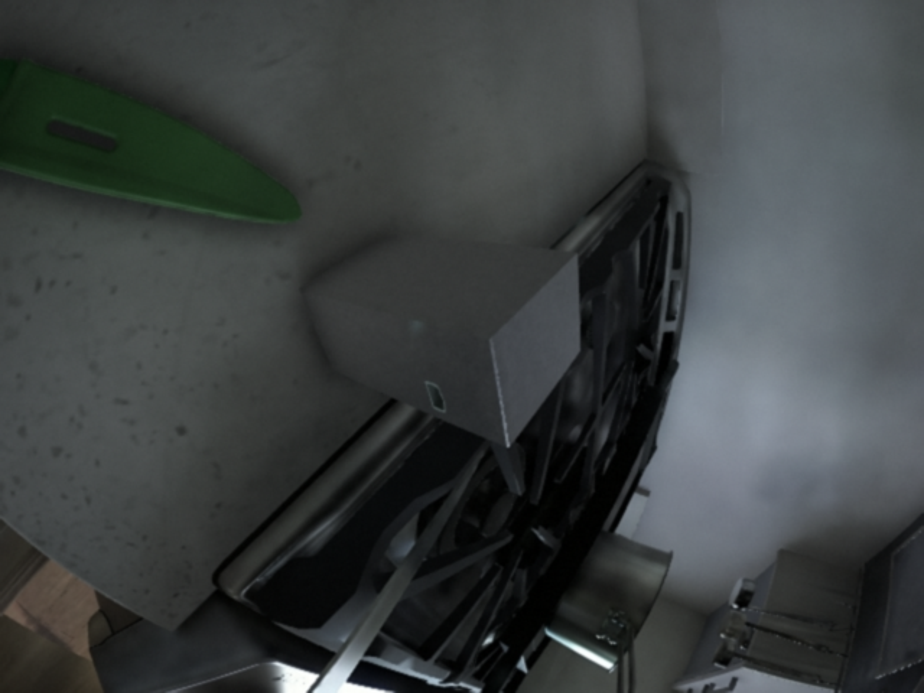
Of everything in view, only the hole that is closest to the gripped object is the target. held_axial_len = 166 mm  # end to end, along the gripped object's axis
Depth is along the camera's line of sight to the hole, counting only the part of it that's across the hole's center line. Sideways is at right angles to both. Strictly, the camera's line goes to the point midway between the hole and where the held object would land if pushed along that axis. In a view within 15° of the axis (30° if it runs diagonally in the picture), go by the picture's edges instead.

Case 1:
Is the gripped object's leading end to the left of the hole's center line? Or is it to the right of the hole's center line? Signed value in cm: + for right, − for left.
+1.72
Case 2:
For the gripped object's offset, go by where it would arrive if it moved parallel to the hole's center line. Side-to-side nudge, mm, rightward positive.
-17.2 mm
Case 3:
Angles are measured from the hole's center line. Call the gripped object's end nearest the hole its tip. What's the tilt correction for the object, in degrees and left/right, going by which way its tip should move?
8° right
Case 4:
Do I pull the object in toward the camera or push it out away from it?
Push it out away from the camera, 19.4 mm.
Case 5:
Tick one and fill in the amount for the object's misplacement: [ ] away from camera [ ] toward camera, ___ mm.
Toward camera, 19.4 mm
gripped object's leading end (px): [483, 450]
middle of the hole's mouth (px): [436, 397]
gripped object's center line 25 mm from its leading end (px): [424, 546]
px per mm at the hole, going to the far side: 1.7
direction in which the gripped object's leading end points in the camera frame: [0.47, -0.62, 0.63]
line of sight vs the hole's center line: 61°
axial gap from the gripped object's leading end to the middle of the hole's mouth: 1.24 cm
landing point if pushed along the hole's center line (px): [513, 413]
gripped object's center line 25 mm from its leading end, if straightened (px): [409, 536]
